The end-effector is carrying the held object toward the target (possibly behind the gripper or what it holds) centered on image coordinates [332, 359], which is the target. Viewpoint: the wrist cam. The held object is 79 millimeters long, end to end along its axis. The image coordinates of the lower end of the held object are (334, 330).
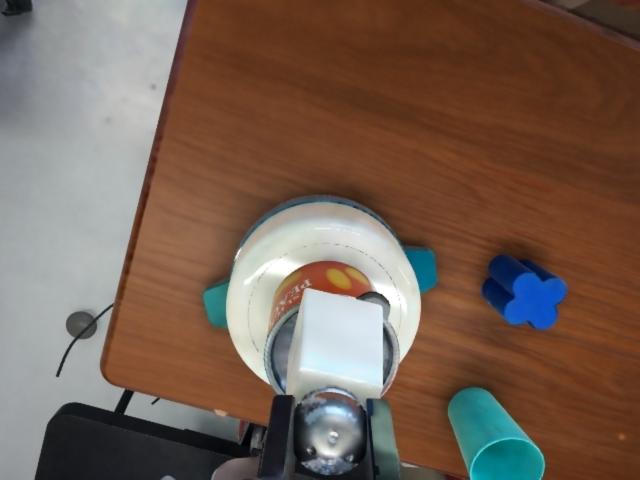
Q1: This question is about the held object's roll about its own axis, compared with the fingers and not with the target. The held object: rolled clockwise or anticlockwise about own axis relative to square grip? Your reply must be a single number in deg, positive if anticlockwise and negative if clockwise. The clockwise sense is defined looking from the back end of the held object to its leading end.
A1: -12
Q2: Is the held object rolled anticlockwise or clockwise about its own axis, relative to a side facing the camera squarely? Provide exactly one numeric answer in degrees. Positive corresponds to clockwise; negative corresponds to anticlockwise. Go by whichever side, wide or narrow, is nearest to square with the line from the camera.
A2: 11
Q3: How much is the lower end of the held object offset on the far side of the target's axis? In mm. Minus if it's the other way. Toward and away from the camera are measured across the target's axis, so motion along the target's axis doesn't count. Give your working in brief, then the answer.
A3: Leading end at (334, 330), target at (332, 359)
Gap along the axis ≈ 7.1 mm
Pushed straight in, it lands at (333, 323)
Its miss has a component of 35.0 px nearer to the camera
Scale that way ≈ 1.94 px/mm
Offset = 35.0 / 1.94 = 18.0 mm
Answer: -18.0
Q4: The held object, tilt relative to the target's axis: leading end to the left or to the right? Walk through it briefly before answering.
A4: Leading end at (334, 330)
50 mm back along its center line: (331, 396)
If it were straight, that would be at (344, 394)
The difference has a component of 13.0 px to the left
At about 2.89 px/mm, that's 13.0 / 2.89 = 4.5 mm
Its back end leans asin(4.5 / 50) = 5° that way, so its leading end points to the right
Answer: right
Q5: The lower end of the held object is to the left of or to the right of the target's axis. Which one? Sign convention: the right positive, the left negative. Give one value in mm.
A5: 2.9
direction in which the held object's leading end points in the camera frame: [0.05, -0.27, 0.96]
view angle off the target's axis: 30 degrees
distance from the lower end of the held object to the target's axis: 18.3 mm
